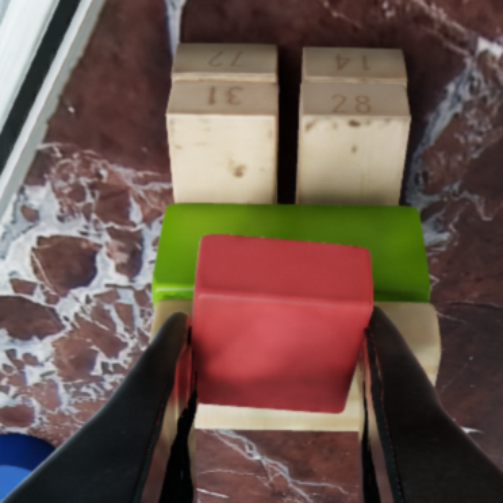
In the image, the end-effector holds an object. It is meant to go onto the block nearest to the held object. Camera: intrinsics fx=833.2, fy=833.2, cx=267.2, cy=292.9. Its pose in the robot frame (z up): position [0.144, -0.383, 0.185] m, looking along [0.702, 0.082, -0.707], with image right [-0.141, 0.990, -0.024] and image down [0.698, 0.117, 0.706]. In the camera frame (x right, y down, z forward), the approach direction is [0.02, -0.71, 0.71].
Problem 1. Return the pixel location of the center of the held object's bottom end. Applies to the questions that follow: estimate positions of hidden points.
(276, 298)
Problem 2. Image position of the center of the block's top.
(293, 393)
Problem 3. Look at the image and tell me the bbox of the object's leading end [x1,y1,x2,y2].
[193, 229, 371, 356]
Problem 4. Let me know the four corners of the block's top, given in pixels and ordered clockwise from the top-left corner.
(146, 347), (443, 351), (426, 435), (161, 431)
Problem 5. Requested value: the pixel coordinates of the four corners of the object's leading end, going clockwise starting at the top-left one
(200, 229), (371, 244), (342, 356), (193, 344)
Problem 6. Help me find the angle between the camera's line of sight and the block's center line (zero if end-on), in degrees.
52
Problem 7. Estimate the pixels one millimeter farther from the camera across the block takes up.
2.9
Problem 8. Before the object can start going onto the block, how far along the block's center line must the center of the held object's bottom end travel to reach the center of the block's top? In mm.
0.8 mm
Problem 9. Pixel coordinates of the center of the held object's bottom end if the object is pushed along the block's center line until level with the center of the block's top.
(276, 294)
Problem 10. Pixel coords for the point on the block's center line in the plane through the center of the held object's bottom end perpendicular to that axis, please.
(293, 396)
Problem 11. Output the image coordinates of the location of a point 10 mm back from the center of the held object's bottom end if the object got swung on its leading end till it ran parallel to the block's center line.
(275, 337)
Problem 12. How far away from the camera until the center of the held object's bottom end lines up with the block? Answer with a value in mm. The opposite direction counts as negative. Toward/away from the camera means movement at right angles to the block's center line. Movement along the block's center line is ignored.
30.0
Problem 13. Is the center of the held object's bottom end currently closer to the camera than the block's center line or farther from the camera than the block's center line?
Closer
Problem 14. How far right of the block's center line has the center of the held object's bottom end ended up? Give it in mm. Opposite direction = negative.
-3.7
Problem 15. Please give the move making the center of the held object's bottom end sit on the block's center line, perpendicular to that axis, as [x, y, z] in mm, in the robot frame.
[29.1, 8.1, 0.0]
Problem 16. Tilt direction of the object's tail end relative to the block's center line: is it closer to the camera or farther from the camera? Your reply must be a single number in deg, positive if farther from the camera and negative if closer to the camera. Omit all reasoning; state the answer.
1
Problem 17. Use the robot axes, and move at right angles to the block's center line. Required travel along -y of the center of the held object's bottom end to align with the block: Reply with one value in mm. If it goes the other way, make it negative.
-8.1
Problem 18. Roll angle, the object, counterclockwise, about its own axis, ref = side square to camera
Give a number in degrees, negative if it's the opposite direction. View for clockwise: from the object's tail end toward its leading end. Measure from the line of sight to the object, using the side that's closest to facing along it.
-6
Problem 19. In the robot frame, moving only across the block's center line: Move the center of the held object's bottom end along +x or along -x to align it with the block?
+x
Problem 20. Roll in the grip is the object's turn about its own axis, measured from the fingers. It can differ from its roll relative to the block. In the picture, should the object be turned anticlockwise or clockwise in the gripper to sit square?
anticlockwise
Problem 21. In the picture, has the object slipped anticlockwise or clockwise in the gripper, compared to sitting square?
clockwise
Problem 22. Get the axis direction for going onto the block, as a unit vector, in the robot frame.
[0.00, 0.00, -1.00]
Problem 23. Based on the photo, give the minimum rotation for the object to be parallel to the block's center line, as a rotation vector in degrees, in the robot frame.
[0, -1, 0]
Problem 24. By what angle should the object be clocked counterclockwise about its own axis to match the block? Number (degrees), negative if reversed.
6
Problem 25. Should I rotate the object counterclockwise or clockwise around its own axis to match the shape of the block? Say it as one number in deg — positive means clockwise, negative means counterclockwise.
-6
